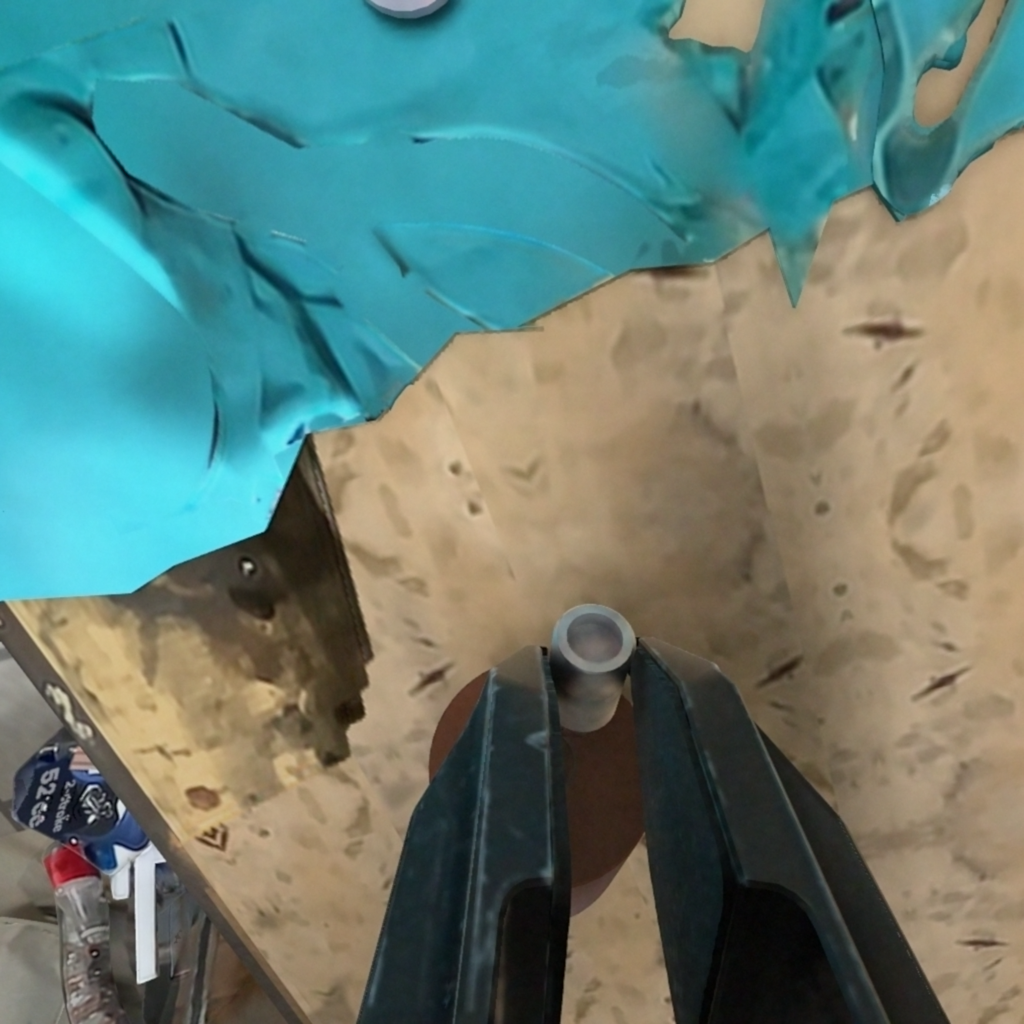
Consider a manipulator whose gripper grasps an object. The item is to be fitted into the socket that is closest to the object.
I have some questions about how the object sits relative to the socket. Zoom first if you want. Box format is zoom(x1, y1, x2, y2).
zoom(360, 600, 730, 970)
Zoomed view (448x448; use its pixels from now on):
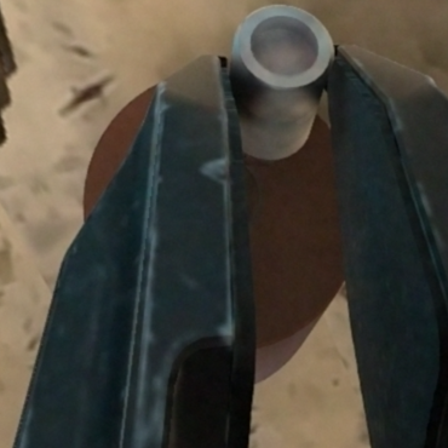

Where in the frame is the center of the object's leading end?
(255, 164)

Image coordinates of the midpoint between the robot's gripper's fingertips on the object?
(271, 59)

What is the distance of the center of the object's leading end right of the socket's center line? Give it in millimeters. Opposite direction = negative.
4

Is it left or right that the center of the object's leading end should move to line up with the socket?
left

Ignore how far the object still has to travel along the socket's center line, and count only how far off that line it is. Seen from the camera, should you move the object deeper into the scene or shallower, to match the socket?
Deeper

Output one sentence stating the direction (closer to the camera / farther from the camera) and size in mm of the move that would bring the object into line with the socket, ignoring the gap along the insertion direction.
Move it 4 mm farther from the camera.

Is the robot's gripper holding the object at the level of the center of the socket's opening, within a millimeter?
no

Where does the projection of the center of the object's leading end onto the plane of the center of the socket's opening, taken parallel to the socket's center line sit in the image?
(240, 223)

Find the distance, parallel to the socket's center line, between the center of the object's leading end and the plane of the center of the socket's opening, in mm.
27 mm

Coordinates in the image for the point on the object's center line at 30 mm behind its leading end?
(279, 66)

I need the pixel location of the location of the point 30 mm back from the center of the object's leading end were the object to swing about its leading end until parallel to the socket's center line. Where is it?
(280, 68)

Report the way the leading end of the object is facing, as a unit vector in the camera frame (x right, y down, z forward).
[-0.03, 0.66, 0.75]
